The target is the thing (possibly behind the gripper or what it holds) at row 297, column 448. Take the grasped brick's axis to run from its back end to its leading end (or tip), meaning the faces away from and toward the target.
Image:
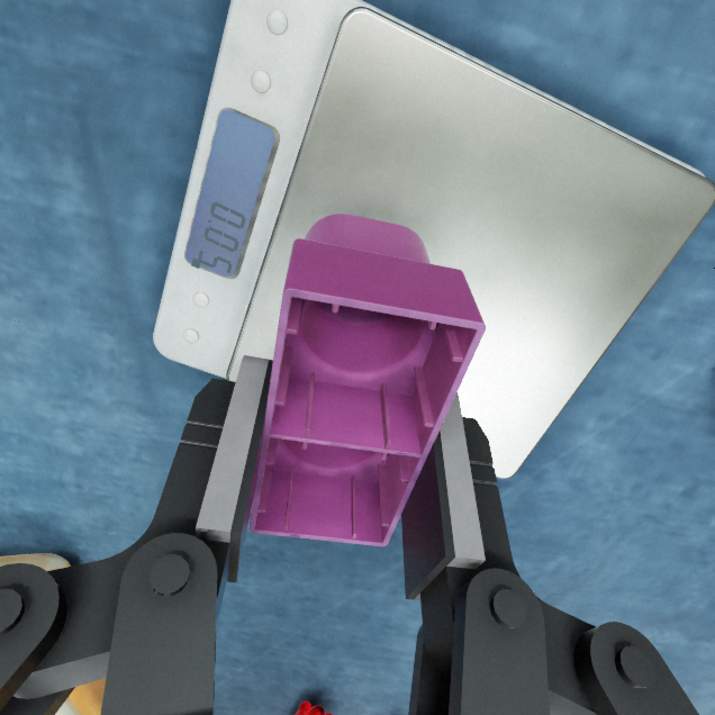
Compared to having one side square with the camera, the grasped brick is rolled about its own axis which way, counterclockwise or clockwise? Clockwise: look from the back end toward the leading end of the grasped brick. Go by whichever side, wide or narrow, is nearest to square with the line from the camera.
Clockwise

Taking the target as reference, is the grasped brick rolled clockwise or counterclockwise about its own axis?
Counterclockwise

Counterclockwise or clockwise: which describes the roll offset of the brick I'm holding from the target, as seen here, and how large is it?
Counterclockwise, 10.1°.

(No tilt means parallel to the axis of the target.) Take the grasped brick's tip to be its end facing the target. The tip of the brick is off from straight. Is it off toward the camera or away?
toward

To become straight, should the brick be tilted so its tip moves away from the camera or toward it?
It should be tilted so its tip moves away from the camera.
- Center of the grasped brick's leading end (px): (346, 332)
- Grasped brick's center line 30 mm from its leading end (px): (346, 417)
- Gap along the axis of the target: 12 mm
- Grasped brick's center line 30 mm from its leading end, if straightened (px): (342, 397)
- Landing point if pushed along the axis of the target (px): (347, 313)
